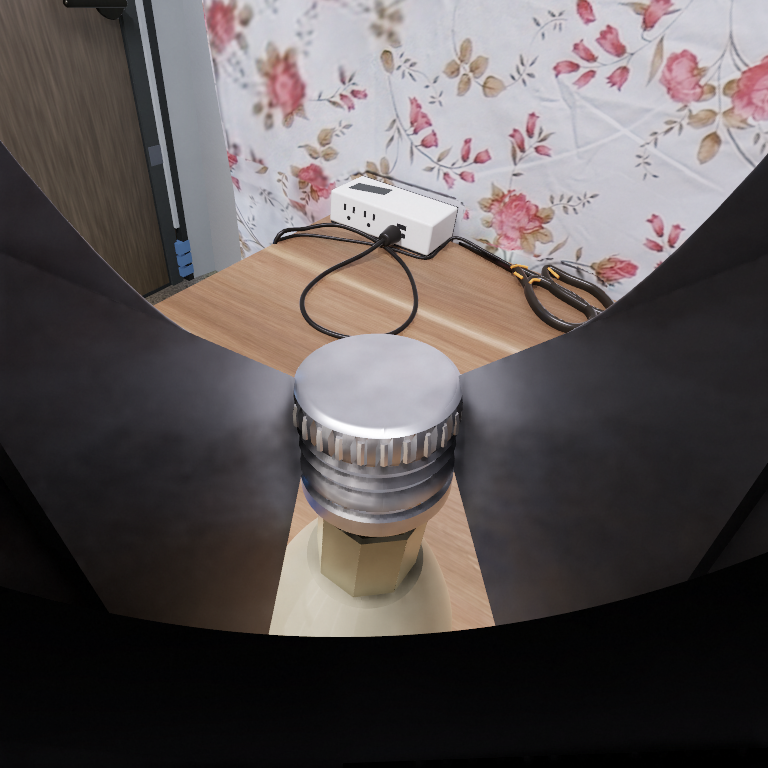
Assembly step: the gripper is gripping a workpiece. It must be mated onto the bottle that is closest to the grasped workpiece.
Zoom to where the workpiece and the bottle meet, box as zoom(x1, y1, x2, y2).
zoom(170, 350, 530, 710)
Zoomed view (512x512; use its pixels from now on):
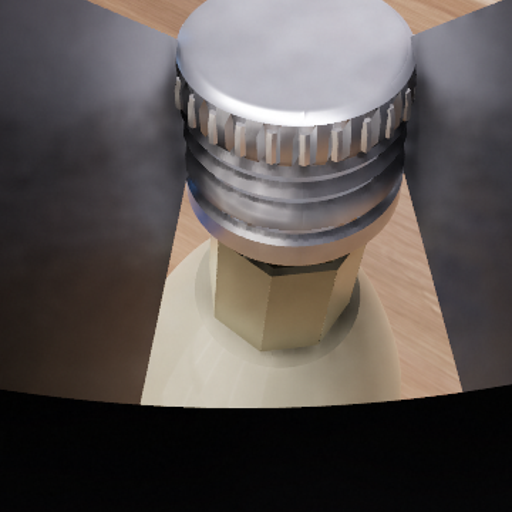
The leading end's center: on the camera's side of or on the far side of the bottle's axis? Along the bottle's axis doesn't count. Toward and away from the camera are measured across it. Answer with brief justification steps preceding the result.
Leading end at x=294, y=181, bottle at x=291, y=206
Gap along the axis ≈ 11.3 mm
Pushed straight on, it lands at x=287, y=223
Its miss has a component of 17.2 px towards the camera
Scale that way ≈ 4.89 px/mm
Offset = 17.2 / 4.89 = 3.5 mm
=> camera's side
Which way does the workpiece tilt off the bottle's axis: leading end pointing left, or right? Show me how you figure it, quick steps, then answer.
Leading end at x=294, y=181
20 mm back along its center line: x=295, y=85
If it were straight, that would be at x=308, y=91
The difference has a component of 13.8 px left
At about 7.13 px/mm, that's 13.8 / 7.13 = 1.9 mm
Its rear end leans asin(1.9 / 20) = 5° that way, so its leading end points right
=> right
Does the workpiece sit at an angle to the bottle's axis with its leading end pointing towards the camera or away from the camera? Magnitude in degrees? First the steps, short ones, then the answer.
If it were straight, the workpiece would be seen about 38° from end-on
It's seen about 41° from end-on
Its rear end leans 41 - 38 = 3° away from the camera, so its leading end points towards the camera
=> towards, 3°
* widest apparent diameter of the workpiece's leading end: 210 px
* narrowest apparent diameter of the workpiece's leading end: 161 px
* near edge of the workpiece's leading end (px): x=279, y=270
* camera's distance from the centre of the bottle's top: 12.7 cm
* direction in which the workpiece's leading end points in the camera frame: [-0.02, 0.79, 0.62]
